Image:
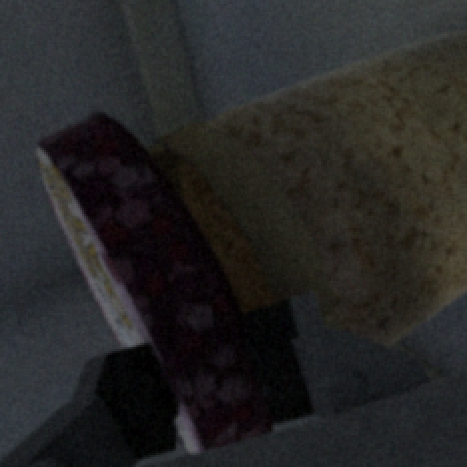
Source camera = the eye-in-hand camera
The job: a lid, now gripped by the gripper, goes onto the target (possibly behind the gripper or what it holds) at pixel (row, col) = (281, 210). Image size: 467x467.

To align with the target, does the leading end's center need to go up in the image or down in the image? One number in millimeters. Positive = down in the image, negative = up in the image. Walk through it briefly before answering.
Leading end at (170, 282), target at (210, 281)
Gap along the axis ≈ 14.1 mm
Pushed straight on, it lands at (213, 260)
Its miss has a component of 17.6 px up in the image
Scale that way ≈ 3.33 px/mm
Offset = 17.6 / 3.33 = 5.3 mm
=> 5.3

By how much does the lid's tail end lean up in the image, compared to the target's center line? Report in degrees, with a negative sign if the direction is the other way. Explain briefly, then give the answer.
Leading end at (170, 282)
10 mm back along its center line: (139, 298)
If it were straight, that would be at (139, 298)
The difference has a component of 0.5 px down in the image
At about 3.59 px/mm, that's 0.5 / 3.59 = 0.1 mm
Its tail end leans asin(0.1 / 10) = 1° that way, so its leading end points up in the image
=> -1

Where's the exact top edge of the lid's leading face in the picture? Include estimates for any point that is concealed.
(89, 126)

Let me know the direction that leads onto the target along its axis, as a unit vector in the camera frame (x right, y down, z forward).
[0.86, -0.43, 0.26]
